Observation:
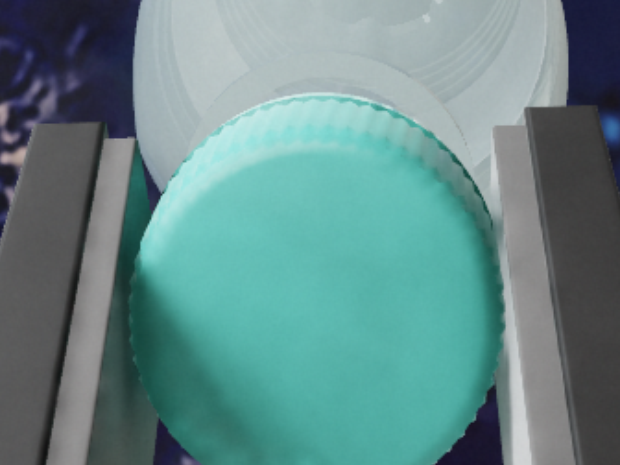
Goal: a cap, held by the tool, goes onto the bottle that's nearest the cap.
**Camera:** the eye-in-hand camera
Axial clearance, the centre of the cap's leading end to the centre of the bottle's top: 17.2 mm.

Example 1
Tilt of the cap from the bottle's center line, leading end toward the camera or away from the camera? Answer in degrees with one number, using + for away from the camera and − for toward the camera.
6
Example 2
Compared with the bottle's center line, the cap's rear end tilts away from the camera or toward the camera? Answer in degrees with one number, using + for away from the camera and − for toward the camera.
-6
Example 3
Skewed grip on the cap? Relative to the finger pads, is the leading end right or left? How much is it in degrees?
0°
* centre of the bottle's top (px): [327, 199]
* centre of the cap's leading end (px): [322, 266]
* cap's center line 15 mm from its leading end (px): [316, 314]
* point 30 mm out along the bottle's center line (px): [307, 315]
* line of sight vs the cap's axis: 15°
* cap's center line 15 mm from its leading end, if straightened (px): [311, 333]
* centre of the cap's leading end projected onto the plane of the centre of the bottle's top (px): [332, 205]
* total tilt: 6°
